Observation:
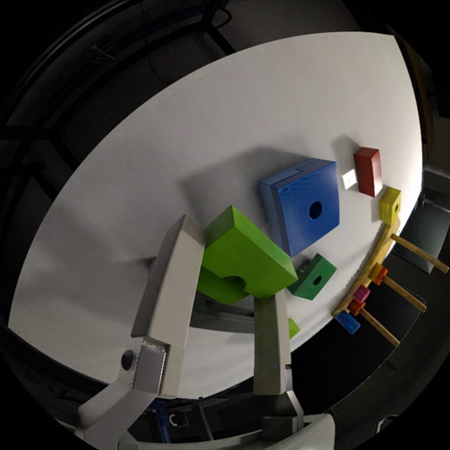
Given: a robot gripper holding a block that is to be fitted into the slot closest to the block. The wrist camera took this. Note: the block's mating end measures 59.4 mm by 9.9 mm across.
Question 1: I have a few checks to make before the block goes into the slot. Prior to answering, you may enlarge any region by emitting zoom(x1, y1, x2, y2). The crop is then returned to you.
zoom(20, 120, 280, 380)
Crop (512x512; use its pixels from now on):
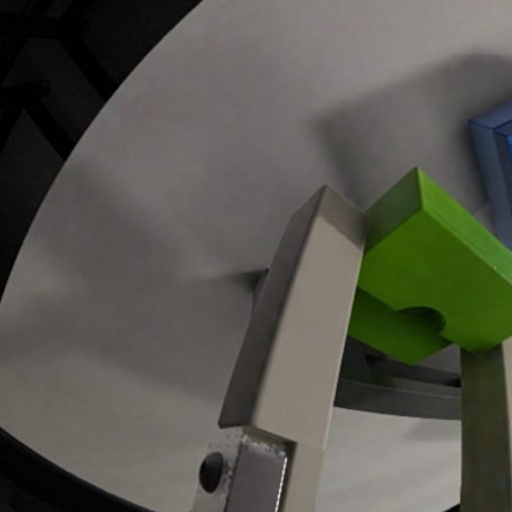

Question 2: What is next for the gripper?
Swing the block's tail end 18 deg left and 10 deg away from the camera, pivoting on its leading end. Roll it 6 deg counterclockwise, as seen from its tail end. Move the block 0.0337 m right and 0.0220 m away from the camera. Then push it straight in.

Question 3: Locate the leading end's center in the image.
(355, 327)

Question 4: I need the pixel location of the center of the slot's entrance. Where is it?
(425, 374)

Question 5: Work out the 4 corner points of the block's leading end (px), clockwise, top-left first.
(290, 278), (410, 346), (411, 366), (284, 299)

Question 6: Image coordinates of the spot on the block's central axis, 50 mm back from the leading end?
(460, 255)

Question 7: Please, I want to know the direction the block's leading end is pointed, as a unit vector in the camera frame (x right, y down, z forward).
[-0.70, 0.60, 0.38]

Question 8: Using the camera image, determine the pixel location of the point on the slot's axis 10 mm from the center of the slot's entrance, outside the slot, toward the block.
(438, 359)

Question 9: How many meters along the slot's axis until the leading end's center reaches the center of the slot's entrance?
0.0105 m

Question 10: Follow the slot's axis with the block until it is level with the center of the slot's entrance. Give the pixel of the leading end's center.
(342, 346)

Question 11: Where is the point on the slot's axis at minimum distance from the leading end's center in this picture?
(439, 358)
